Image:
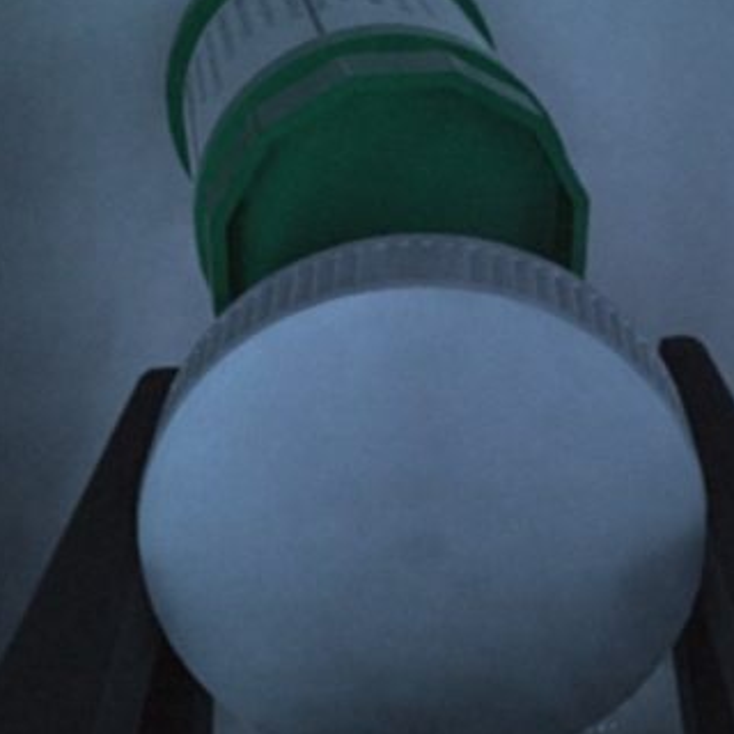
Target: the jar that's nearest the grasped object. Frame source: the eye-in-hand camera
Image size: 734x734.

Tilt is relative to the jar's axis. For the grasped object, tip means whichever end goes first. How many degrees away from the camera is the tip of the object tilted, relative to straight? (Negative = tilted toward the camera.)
7°
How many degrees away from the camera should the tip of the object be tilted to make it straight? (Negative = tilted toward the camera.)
-7°
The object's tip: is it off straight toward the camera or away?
Away, by 7°.
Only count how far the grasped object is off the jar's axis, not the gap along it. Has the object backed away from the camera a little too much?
Yes
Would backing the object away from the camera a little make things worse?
Yes
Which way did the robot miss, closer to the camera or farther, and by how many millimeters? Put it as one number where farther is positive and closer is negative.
+6 mm
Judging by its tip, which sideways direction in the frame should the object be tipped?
Left
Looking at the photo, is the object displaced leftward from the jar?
Yes
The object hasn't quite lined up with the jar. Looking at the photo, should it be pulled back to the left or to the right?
It should be pulled back to the right.
